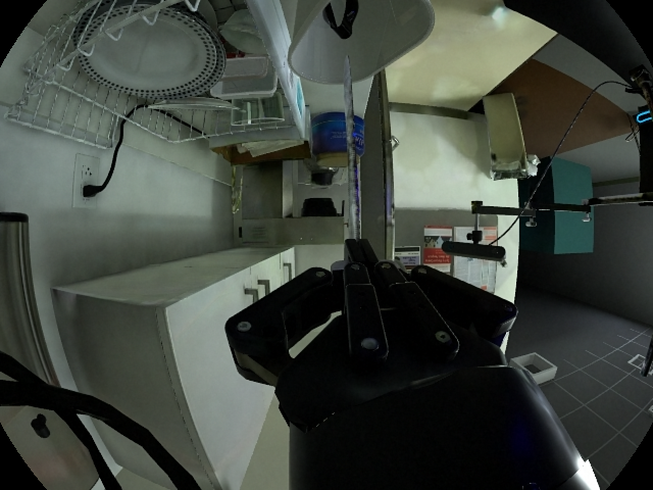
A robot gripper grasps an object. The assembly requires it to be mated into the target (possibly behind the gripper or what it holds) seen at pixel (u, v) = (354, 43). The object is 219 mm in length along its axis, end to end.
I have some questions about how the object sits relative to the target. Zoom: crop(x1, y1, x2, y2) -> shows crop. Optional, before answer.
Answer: crop(200, 0, 480, 280)
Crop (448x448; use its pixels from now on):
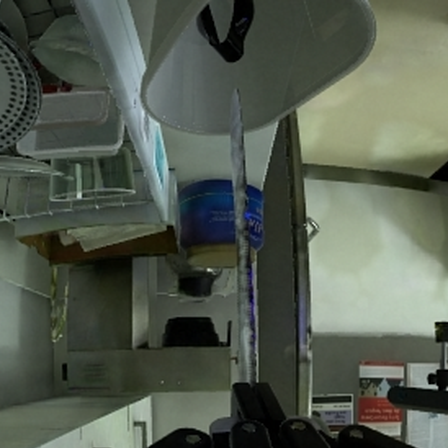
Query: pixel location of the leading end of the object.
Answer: (234, 90)
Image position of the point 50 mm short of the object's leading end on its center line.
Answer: (238, 143)
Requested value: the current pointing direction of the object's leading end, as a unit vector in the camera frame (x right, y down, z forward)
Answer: [0.00, -0.99, 0.16]
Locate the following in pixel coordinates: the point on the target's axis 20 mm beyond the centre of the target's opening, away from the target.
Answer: (249, 94)
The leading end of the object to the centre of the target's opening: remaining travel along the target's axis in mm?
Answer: 0.8 mm
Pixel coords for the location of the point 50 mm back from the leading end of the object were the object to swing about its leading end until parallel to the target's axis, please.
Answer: (238, 155)
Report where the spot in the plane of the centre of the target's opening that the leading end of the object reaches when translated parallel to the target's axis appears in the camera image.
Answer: (234, 89)
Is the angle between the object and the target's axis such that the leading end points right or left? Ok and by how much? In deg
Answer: Left, 1 degree
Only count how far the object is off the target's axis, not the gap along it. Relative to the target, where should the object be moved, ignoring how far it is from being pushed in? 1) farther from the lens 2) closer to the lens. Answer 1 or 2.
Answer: 2
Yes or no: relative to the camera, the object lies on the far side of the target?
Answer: Yes
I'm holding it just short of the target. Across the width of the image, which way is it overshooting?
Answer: To the left.
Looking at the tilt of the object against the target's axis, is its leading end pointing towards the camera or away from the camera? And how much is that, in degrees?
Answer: Away, 13 degrees
